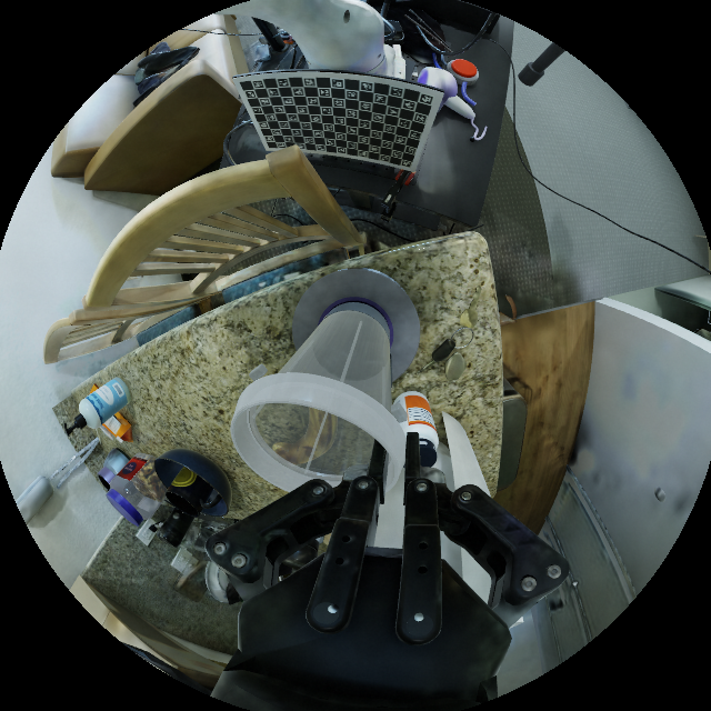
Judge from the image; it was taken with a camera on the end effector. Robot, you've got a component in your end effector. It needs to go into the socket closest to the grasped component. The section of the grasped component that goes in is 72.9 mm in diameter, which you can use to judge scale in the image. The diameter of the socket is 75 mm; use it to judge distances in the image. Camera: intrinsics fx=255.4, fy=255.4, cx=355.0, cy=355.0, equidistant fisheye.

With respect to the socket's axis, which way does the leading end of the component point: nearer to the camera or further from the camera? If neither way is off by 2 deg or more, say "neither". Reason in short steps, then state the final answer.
If it were straight, the component would be seen about 18° from end-on
It's seen about 28° from end-on
Its back end leans 28 - 18 = 10° further from the camera, so its leading end points nearer to the camera
Answer: Nearer
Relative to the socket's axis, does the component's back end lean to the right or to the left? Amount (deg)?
Left, 1 deg
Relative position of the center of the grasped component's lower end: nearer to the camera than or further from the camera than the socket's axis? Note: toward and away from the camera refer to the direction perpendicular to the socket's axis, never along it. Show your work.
Leading end at (355, 333), socket at (354, 335)
Gap along the axis ≈ 8.1 mm
Pushed straight in, it lands at (356, 331)
Its miss has a component of 3.9 px nearer to the camera
Scale that way ≈ 0.89 px/mm
Offset = 3.9 / 0.89 = 4.4 mm
Answer: Nearer
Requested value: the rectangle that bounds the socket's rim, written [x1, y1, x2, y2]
[320, 300, 389, 366]
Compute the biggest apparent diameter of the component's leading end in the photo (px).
68 px
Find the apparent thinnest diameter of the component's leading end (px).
59 px
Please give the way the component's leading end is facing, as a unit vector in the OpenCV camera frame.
[0.16, -0.52, 0.84]
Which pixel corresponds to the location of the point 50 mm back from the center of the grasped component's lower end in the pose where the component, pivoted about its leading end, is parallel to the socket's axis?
(350, 351)
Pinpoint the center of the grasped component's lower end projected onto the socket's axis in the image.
(354, 337)
